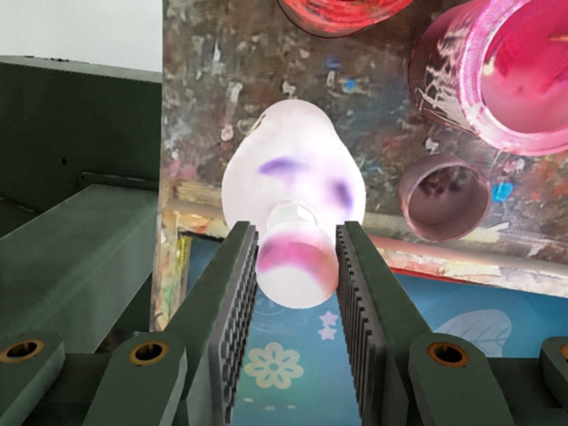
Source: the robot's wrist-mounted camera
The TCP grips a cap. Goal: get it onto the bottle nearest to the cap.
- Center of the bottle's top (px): (292, 237)
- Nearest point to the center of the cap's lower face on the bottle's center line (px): (289, 276)
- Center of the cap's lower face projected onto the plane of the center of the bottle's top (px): (297, 219)
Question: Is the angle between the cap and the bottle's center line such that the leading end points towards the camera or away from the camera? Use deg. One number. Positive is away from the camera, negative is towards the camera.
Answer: 2
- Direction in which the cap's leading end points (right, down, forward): [0.03, -0.33, 0.94]
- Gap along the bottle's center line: 34.1 mm
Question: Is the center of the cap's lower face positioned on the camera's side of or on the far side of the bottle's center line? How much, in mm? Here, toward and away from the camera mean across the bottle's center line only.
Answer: 9.0 mm to the camera's side
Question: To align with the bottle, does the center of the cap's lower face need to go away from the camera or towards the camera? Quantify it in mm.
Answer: 9.0 mm away
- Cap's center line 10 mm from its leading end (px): (297, 268)
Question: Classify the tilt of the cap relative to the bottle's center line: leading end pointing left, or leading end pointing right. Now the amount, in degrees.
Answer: 1° left
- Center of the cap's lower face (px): (297, 255)
